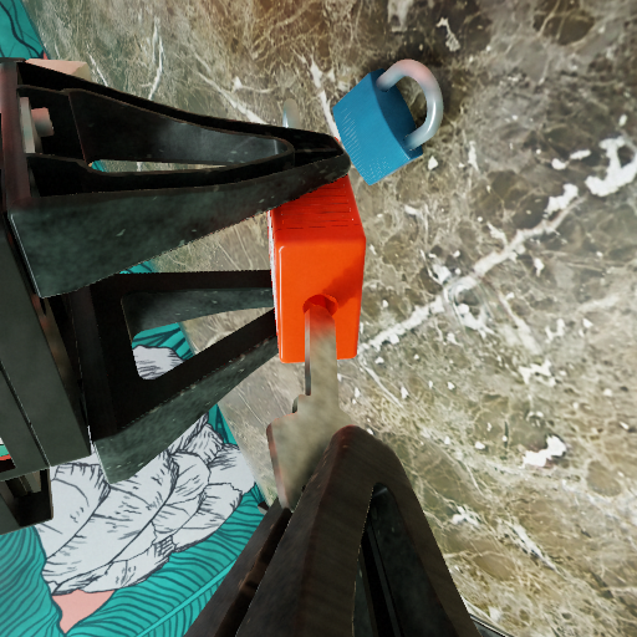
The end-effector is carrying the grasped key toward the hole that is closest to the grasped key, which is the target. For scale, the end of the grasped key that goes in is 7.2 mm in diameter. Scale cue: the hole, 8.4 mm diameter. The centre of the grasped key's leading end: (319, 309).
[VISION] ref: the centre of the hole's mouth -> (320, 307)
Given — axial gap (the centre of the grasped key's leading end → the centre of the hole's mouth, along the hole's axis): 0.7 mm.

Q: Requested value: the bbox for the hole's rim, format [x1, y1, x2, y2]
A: [302, 294, 338, 320]
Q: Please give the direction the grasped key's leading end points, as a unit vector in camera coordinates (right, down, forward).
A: [-0.01, -0.68, 0.73]
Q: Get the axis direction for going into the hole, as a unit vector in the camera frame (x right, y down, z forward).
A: [-0.11, -0.69, 0.72]
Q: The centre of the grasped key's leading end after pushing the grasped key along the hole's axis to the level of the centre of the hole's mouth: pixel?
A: (319, 307)
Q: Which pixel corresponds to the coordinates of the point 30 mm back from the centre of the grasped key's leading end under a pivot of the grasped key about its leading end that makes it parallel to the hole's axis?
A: (337, 410)
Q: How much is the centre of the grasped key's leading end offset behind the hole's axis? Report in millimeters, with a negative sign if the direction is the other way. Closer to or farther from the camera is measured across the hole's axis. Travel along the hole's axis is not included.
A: -0.1
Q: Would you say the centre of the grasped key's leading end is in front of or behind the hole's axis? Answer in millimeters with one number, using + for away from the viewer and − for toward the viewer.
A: -0.1
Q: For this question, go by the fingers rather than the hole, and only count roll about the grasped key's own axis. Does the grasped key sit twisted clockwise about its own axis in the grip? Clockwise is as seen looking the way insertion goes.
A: no
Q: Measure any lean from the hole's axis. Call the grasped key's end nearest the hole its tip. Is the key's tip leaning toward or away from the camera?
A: It's leaning away from the camera.
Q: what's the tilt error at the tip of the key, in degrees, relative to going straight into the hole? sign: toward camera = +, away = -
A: -2°
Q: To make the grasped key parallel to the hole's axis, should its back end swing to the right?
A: yes
